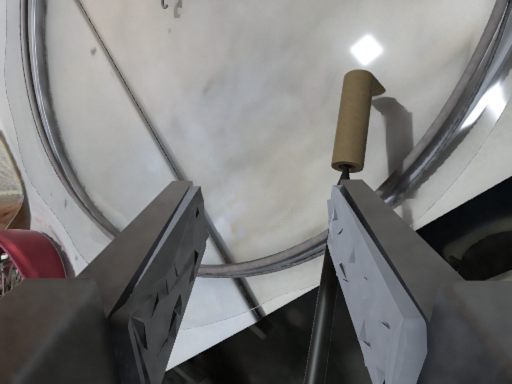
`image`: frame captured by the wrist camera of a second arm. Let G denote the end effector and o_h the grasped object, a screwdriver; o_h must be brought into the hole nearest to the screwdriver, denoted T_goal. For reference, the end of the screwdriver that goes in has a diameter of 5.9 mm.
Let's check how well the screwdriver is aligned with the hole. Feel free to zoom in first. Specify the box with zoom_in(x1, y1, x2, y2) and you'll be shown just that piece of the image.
zoom_in(300, 130, 400, 230)
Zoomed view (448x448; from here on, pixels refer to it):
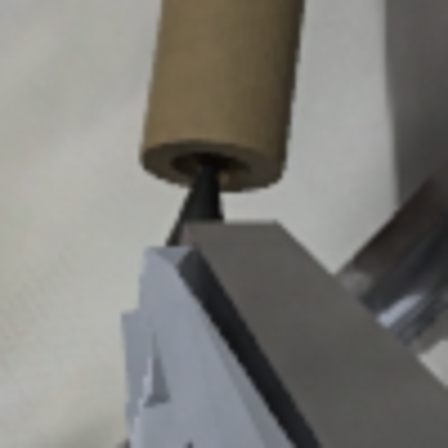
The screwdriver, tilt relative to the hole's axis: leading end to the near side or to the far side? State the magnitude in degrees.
7° to the far side
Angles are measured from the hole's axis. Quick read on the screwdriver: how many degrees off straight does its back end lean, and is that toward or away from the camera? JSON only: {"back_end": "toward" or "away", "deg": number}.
{"back_end": "toward", "deg": 7}
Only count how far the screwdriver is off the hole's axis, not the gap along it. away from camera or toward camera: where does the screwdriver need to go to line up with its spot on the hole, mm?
away from camera, 2 mm
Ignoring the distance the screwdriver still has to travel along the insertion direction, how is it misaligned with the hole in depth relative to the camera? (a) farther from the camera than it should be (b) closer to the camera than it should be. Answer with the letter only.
b
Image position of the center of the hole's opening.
(210,167)
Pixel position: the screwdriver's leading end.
(208,170)
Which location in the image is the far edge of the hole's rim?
(208,181)
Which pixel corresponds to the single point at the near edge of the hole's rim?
(212,152)
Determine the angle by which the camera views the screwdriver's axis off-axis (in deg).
62
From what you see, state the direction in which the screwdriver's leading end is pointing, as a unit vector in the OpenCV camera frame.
[0.23, -0.90, 0.36]
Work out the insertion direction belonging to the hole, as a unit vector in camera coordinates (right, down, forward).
[0.19, -0.95, 0.25]
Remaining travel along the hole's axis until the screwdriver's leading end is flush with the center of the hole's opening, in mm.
1 mm
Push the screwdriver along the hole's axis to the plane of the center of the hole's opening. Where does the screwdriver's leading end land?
(209,159)
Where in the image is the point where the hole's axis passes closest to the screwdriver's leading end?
(209,178)
